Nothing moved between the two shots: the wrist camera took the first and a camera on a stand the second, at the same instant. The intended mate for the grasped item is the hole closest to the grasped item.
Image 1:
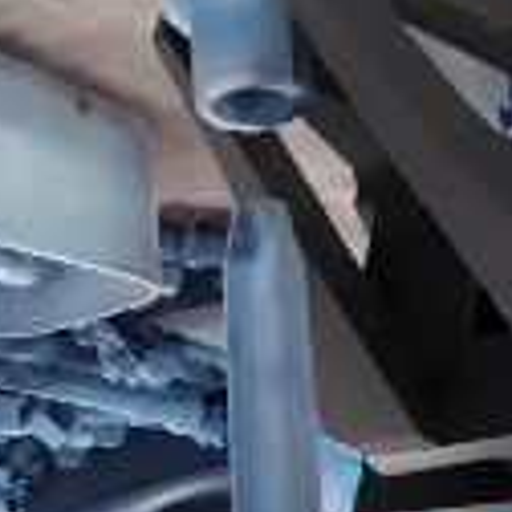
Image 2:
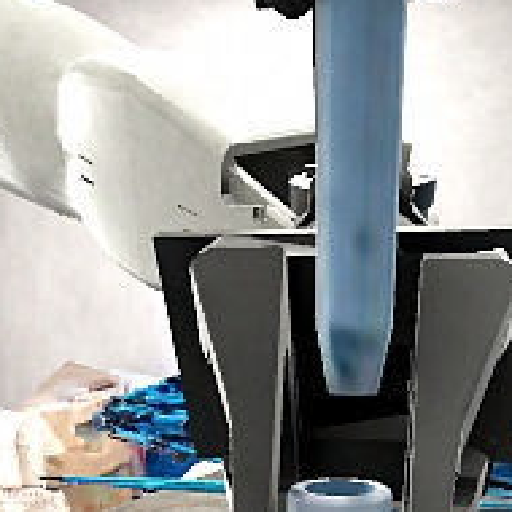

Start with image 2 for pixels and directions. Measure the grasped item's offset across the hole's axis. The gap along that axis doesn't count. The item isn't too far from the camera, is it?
Yes, it is.
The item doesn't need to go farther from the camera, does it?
No, it doesn't.
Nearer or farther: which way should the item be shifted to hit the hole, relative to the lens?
Nearer
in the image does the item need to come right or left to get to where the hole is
left
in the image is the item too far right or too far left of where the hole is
too far right
